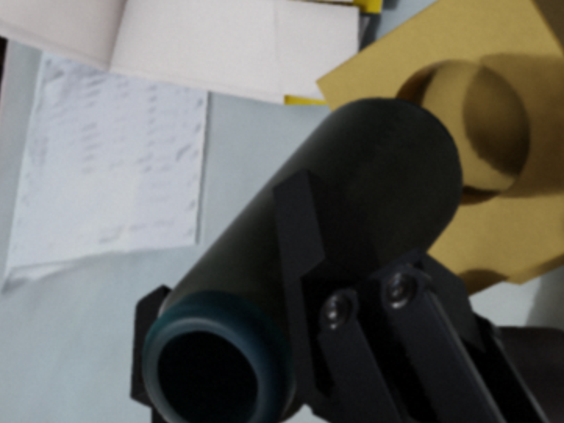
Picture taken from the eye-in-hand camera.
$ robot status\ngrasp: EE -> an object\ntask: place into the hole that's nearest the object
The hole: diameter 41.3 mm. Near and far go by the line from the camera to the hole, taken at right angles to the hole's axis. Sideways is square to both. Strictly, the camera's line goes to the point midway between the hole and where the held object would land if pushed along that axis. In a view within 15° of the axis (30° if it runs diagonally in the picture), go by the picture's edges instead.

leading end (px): (390, 165)
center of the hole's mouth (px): (456, 132)
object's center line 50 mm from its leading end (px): (329, 237)
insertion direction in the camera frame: [0.53, -0.10, 0.84]
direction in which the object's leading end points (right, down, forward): [0.38, -0.23, 0.90]
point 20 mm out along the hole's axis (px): (429, 142)
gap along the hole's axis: 38.2 mm
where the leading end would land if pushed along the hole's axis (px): (445, 144)
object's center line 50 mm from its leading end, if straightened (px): (290, 203)
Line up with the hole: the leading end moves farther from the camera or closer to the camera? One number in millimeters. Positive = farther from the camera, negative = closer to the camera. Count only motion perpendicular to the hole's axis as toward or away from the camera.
-4.2
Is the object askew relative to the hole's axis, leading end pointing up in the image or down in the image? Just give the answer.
up
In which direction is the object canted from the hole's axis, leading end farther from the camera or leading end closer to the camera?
farther
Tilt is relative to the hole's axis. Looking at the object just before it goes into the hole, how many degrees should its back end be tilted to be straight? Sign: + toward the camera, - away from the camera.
-6°
